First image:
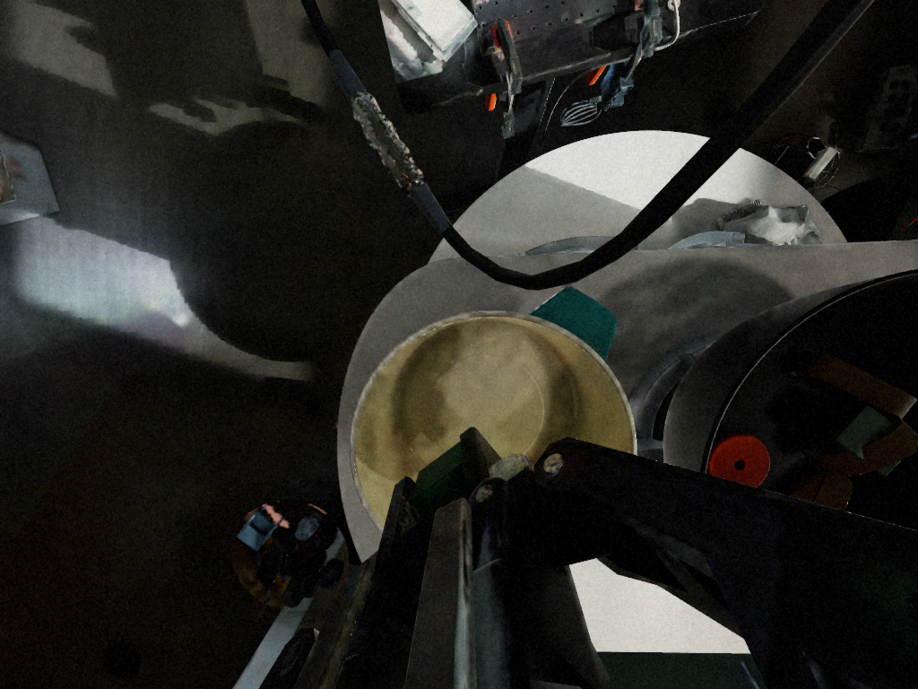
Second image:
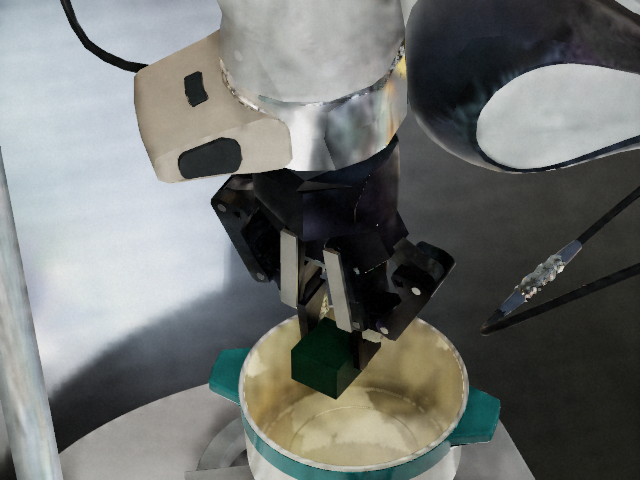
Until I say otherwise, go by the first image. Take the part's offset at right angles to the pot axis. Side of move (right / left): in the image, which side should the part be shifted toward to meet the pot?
Right
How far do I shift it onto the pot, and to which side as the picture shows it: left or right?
10 mm to the right
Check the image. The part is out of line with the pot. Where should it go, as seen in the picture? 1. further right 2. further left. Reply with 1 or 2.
1
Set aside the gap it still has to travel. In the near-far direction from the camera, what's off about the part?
It's too far from the camera.
